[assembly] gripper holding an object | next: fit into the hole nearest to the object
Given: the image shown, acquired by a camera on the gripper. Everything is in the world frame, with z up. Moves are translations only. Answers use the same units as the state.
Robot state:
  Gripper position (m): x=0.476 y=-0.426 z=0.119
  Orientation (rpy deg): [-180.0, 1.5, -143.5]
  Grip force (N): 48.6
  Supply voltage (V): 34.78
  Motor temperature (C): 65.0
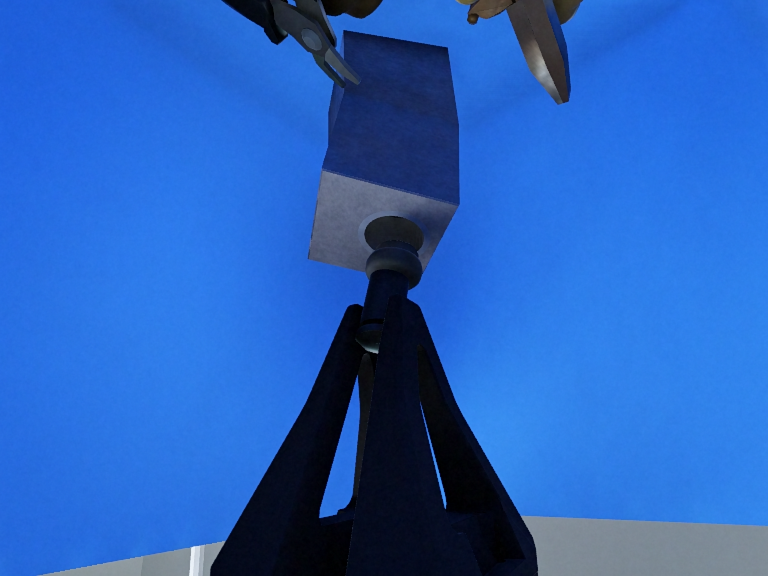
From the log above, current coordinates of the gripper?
x=0.476 y=-0.426 z=0.119

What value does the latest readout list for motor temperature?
65.0 C

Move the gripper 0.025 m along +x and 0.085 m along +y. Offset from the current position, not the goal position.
x=0.025 y=0.085 z=0.000
